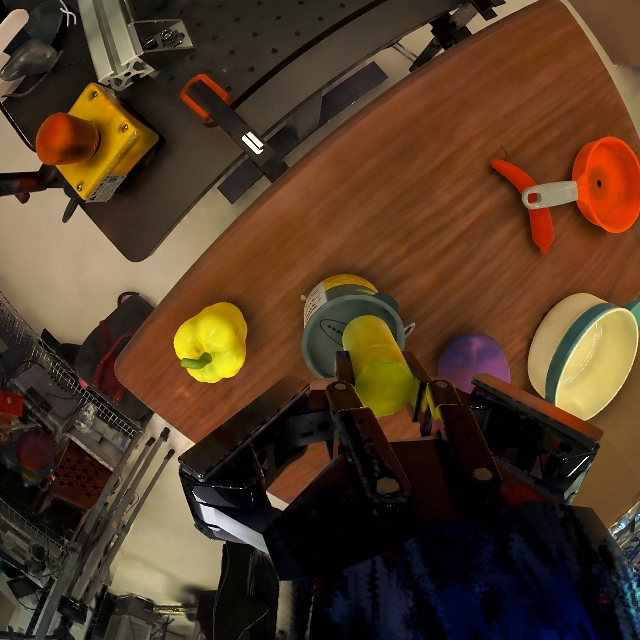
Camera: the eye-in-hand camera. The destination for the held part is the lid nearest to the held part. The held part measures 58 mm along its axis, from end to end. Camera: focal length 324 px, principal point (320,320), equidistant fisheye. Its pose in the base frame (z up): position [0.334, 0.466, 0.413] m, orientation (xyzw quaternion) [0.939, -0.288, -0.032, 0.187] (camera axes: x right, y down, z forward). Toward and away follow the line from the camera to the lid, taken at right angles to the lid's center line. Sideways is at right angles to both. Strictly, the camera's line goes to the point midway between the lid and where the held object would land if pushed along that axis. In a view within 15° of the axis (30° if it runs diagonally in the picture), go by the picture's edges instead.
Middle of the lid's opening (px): (354,345)
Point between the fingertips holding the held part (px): (373,367)
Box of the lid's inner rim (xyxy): [307, 300, 400, 384]
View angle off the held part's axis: 26°
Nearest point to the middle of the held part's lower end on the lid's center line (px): (355,347)
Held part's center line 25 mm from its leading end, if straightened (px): (374,357)
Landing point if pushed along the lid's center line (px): (365,335)
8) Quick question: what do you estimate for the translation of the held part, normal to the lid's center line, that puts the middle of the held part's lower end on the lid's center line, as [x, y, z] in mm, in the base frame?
[-9.0, -1.9, 0.0]
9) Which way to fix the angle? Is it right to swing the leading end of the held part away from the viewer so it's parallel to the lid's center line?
No
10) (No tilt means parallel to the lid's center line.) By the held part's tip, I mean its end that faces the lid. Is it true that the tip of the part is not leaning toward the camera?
Yes
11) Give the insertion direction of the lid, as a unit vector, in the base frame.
[0.00, 0.00, -1.00]
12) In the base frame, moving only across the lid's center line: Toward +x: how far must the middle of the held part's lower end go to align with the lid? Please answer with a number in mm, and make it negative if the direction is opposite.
-9.0
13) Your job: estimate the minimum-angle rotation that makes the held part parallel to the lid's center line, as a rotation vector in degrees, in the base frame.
[2, 2, 0]
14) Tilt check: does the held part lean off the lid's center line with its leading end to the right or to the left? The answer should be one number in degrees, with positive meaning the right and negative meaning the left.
2
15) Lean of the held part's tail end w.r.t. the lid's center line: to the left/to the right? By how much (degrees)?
2° left
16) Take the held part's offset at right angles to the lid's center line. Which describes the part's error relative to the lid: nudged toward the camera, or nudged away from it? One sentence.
It's nudged toward the camera.
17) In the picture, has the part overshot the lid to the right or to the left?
It has overshot to the right.
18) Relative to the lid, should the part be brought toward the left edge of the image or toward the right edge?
It should be brought toward the left edge.
